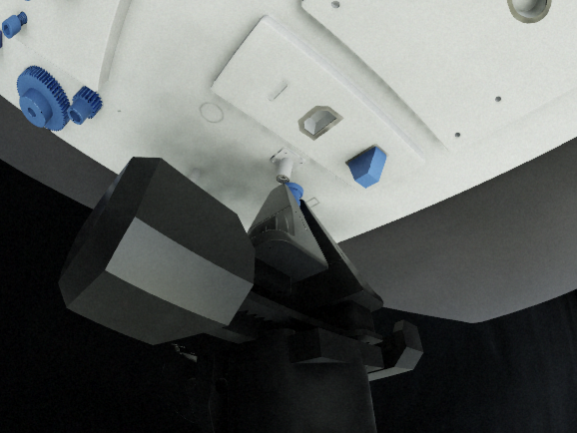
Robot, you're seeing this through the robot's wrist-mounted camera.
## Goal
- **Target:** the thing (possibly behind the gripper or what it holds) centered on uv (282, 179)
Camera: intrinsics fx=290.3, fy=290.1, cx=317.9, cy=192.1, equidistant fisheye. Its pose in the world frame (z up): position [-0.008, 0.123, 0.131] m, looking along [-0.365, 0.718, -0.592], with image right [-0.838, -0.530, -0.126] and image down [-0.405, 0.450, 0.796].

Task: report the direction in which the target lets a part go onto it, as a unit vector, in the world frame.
[0.00, 0.00, -1.00]
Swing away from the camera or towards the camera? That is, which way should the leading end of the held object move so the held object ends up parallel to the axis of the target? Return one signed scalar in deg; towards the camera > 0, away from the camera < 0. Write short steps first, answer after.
If it were straight, the held object would be seen about 54° from end-on
It's seen about 56° from end-on
Its rear end leans 56 - 54 = 2° away from the camera, so its leading end points towards the camera
Answer: -2
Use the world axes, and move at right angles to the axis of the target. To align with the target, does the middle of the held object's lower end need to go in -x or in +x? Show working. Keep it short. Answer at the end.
Move right ≈ -7.3 mm, along [-0.95, -0.33, 0.00]
Move away from the camera ≈ -2.6 mm, along [-0.33, 0.95, 0.00]
x: -7.3 × -0.95 + -2.6 × -0.33 = 7.8 mm
Answer: +x
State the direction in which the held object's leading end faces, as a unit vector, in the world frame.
[0.00, -0.03, -1.00]
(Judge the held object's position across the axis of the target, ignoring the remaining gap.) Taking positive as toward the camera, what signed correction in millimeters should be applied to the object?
+2.6 mm
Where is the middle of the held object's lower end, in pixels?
(292, 188)
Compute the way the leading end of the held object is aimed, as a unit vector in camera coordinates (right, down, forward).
[0.14, -0.81, 0.57]
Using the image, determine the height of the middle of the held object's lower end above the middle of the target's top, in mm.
3.1
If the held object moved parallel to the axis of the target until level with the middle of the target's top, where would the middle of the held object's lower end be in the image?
(293, 184)
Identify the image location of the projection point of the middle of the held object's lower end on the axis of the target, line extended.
(281, 183)
